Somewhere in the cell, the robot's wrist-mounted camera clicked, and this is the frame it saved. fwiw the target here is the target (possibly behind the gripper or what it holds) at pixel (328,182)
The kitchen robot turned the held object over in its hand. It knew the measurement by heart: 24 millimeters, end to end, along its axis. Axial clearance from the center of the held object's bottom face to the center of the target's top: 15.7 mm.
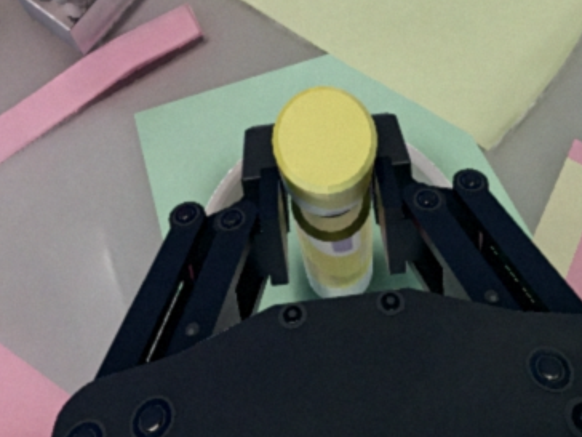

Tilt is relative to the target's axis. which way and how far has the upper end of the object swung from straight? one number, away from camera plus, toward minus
-9.6°
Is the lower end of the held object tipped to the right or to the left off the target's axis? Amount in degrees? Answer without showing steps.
left, 1.0 degrees
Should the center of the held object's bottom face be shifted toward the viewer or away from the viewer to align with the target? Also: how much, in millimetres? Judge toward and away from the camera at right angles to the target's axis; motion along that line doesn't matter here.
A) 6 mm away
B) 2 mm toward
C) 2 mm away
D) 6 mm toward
C
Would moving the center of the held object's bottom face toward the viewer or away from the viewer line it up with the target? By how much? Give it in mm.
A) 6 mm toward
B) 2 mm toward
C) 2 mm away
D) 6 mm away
C
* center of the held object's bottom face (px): [326, 165]
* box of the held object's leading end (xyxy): [280, 119, 371, 215]
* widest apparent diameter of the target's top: 68 px
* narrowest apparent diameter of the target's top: 65 px
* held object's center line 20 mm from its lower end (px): [324, 141]
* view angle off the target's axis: 21.3 degrees
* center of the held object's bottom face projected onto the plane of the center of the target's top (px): [329, 192]
